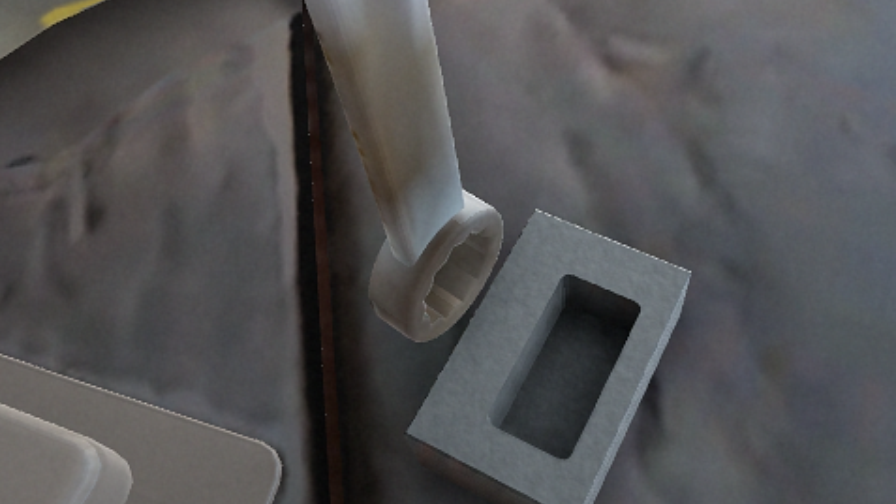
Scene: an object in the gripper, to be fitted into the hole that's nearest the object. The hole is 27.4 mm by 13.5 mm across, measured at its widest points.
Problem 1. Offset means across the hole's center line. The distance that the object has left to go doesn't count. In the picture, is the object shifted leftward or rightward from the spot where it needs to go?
It's shifted leftward.
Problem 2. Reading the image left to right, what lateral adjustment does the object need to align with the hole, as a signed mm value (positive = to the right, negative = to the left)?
+16.6 mm
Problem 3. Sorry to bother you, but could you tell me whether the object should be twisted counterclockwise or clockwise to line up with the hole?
Counterclockwise
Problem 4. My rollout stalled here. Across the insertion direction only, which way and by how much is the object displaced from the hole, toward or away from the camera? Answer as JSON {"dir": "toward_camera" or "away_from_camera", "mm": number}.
{"dir": "away_from_camera", "mm": 12.5}
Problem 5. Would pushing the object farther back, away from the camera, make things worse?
Yes
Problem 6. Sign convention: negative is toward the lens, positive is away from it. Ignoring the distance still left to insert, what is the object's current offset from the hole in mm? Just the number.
12.5
